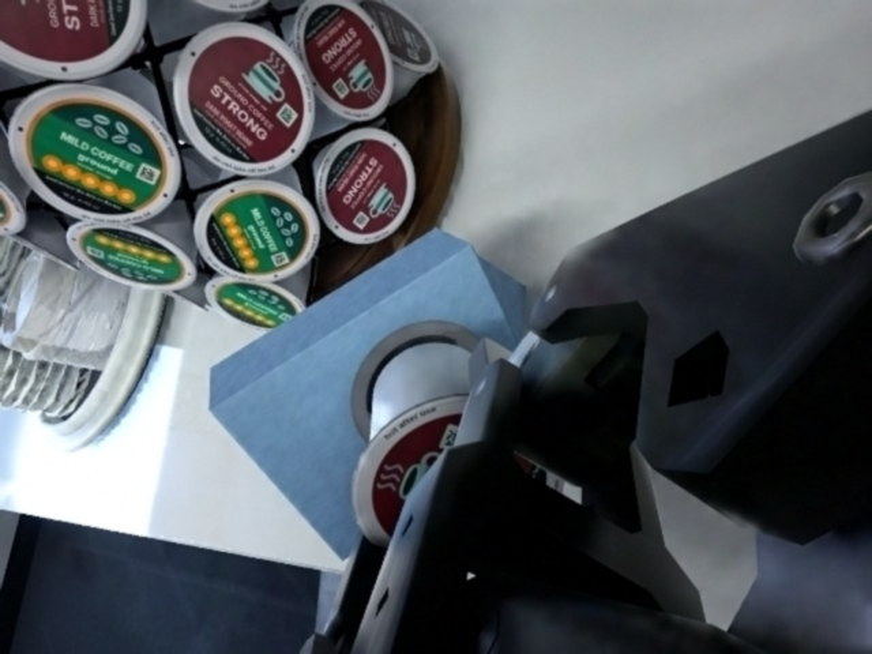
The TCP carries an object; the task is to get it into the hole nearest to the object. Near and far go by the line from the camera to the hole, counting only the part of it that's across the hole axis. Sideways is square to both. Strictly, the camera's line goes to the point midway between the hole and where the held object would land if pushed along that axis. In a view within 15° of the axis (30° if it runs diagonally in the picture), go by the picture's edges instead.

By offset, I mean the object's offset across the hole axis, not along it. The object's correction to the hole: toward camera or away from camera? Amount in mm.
Away from camera, 3.1 mm.
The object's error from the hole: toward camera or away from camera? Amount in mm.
Toward camera, 3.1 mm.
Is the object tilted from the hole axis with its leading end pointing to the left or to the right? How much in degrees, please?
11° right
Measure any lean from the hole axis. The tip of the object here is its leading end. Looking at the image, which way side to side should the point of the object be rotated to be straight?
Left
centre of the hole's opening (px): (426, 393)
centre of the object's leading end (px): (432, 394)
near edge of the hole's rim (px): (391, 350)
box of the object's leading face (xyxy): [373, 340, 489, 444]
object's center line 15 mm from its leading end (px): (440, 421)
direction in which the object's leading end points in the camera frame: [-0.15, -0.38, 0.91]
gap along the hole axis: 7.1 mm
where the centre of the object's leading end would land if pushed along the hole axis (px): (424, 384)
